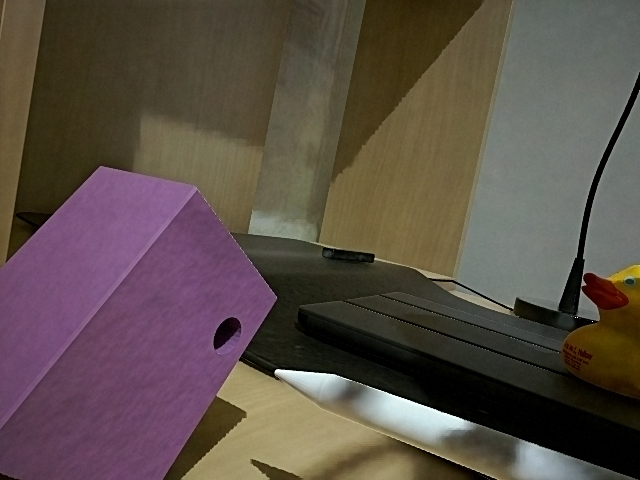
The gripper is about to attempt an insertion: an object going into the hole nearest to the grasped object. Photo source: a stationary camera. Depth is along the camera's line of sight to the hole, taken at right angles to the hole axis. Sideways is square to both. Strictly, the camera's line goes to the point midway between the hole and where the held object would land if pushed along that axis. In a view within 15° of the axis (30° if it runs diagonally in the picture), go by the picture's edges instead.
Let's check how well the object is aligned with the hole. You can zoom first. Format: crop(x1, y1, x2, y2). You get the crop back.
crop(170, 270, 380, 480)
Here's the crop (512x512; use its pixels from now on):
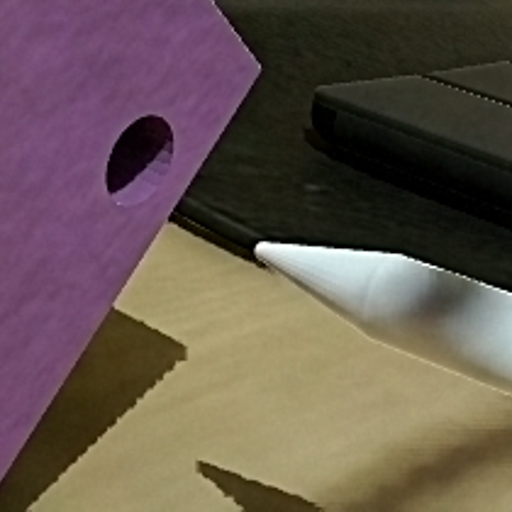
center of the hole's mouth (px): (140, 160)
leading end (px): (257, 249)
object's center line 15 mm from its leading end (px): (371, 291)
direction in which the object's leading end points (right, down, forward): [-0.83, -0.14, 0.54]
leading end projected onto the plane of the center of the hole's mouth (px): (154, 202)
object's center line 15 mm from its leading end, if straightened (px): (369, 300)
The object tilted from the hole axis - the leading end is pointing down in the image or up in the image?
down
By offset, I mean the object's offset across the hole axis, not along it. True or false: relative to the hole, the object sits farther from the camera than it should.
True
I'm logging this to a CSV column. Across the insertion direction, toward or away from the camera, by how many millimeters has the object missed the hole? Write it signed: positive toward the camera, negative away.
-5.6
